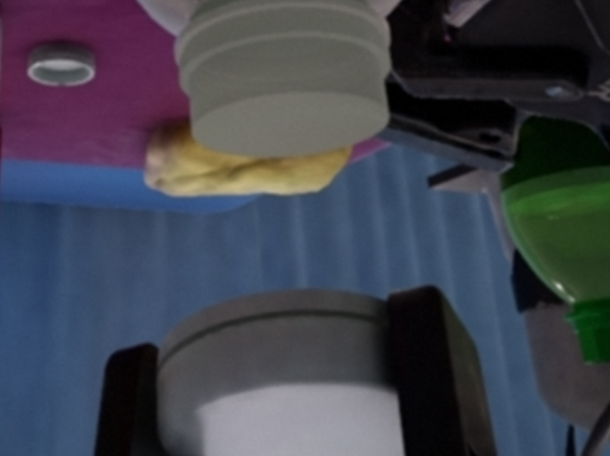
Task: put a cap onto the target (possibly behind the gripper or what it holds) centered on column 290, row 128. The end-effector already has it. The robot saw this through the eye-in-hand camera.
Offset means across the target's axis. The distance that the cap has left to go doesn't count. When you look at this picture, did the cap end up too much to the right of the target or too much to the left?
left
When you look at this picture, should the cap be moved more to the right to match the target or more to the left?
right
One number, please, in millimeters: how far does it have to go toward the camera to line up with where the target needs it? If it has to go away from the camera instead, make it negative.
-12.0 mm
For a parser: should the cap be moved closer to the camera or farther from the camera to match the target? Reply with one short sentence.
It should be moved farther from the camera.
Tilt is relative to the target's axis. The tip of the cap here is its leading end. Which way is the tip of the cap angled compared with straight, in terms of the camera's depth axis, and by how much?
Away from the camera, 20°
